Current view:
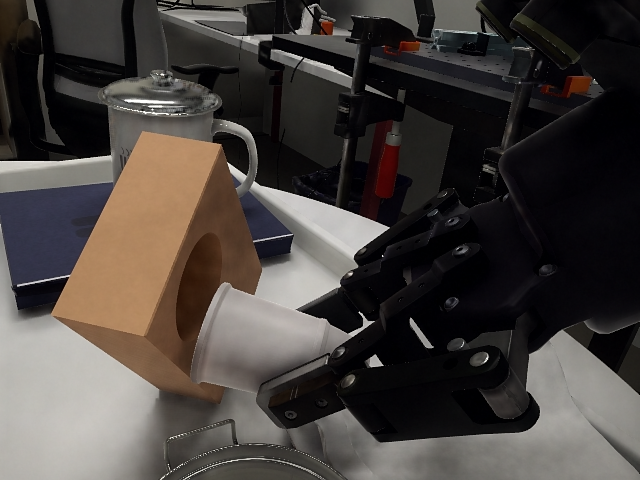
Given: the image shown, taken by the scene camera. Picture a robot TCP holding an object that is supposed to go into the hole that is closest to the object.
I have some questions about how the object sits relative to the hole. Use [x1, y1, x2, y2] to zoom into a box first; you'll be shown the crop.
[50, 130, 370, 450]
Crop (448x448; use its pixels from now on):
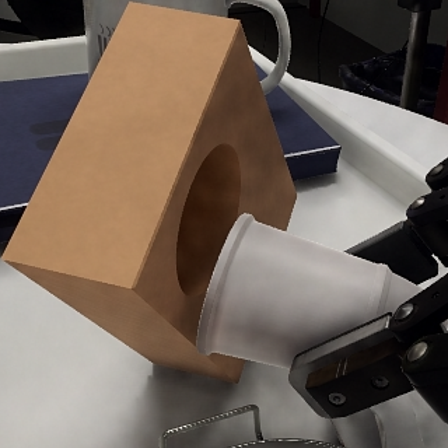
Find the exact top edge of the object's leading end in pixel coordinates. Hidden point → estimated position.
(244, 213)
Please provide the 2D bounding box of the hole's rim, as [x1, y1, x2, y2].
[176, 143, 240, 297]
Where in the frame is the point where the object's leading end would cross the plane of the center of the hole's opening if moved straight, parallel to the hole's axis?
(202, 277)
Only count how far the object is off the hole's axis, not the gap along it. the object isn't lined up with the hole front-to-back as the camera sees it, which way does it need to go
forward, toward the camera
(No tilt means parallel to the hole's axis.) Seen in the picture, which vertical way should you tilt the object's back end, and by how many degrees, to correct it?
Up, 4°
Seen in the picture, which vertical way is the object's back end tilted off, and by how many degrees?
Down, 4°
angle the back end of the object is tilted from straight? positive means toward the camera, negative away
-9°
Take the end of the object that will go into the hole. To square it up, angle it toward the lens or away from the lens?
Away from the lens
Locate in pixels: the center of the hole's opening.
(211, 219)
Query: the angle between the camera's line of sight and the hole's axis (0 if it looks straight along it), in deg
70
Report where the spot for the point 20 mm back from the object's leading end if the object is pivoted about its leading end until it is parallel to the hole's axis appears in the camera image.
(282, 295)
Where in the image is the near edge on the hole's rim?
(182, 210)
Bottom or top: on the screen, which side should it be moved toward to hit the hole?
top
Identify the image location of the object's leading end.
(223, 281)
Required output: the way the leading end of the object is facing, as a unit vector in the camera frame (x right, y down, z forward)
[-0.96, -0.28, 0.01]
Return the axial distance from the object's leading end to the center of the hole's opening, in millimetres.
7.0
